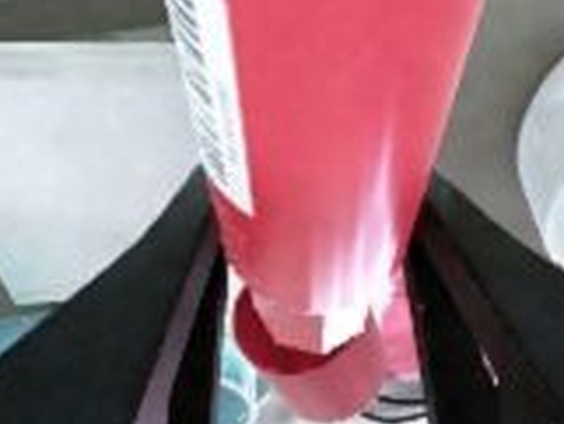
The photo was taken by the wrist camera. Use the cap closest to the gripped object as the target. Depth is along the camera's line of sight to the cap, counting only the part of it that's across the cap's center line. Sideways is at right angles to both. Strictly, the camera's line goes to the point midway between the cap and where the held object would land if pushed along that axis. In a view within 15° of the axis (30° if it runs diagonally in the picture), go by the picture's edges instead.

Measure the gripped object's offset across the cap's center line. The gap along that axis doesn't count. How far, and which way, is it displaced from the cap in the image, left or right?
4.8 mm right
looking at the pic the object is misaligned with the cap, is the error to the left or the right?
to the right
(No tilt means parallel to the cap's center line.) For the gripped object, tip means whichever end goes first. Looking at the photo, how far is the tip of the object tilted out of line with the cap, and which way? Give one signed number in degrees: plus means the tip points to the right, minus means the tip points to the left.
-10°
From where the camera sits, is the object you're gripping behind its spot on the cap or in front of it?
In front
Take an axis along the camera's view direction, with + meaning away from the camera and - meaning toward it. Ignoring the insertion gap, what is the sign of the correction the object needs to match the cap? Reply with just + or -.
+
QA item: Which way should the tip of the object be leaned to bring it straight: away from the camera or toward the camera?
The tip should be leaned 14° toward the camera.
